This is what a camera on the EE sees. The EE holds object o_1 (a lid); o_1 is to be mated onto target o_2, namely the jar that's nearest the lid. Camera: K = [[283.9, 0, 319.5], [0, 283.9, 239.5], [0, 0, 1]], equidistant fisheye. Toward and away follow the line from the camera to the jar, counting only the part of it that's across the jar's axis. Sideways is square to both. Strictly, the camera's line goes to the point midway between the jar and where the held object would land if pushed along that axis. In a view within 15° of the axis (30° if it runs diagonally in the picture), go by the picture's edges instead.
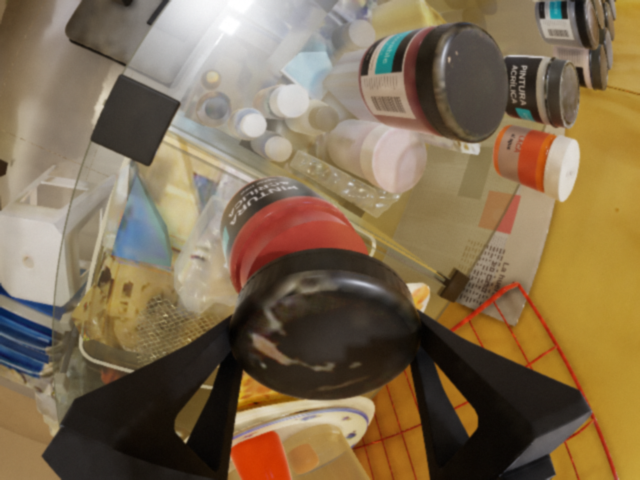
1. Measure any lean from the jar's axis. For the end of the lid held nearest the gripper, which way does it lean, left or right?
left
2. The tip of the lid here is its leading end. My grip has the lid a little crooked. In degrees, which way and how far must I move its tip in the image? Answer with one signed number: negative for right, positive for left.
22°
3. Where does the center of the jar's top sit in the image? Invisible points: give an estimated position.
(312, 283)
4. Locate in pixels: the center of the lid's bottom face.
(325, 326)
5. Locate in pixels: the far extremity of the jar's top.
(336, 320)
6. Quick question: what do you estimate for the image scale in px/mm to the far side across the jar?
1.7
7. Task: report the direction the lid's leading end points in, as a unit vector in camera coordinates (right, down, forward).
[0.00, -0.47, 0.88]
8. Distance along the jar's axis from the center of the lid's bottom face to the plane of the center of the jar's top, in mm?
26.2 mm
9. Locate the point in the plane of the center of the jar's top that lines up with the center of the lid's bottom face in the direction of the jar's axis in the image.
(300, 289)
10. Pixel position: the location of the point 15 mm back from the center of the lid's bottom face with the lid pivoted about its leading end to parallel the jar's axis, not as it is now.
(343, 353)
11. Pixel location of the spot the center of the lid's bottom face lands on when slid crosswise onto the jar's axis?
(338, 319)
